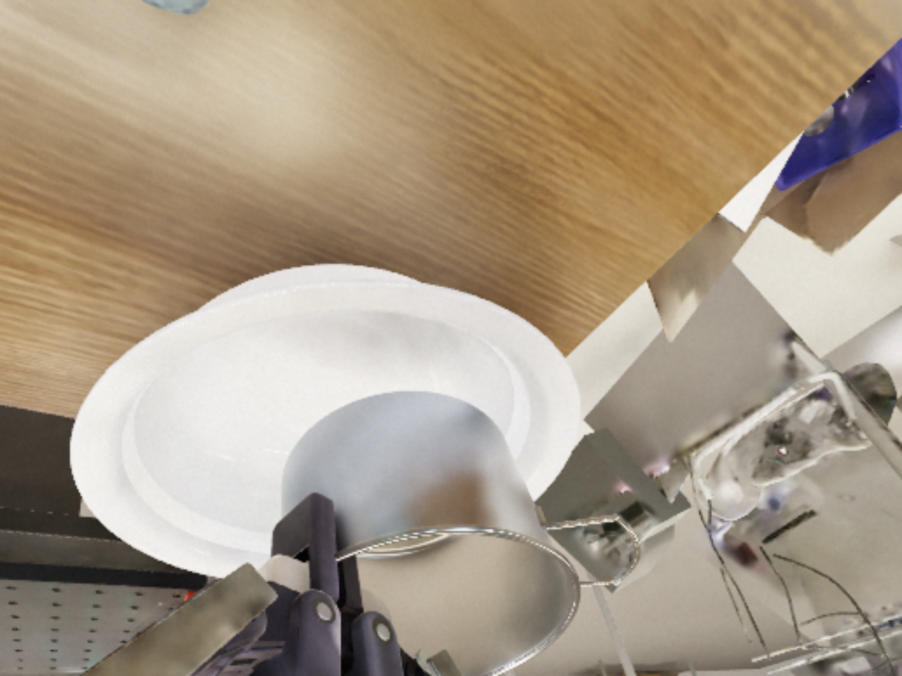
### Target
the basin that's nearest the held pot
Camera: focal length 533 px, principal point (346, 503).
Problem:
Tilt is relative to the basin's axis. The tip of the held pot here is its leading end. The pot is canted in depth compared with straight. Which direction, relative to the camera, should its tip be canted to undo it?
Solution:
Toward the camera

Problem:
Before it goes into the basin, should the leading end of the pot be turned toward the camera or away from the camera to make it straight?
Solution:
toward

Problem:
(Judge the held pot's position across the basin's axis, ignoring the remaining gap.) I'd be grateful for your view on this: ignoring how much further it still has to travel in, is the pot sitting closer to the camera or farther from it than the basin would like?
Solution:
closer

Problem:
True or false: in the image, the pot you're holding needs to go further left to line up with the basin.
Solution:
True

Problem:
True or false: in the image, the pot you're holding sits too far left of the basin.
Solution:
False

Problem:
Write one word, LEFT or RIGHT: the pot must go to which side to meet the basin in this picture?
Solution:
LEFT
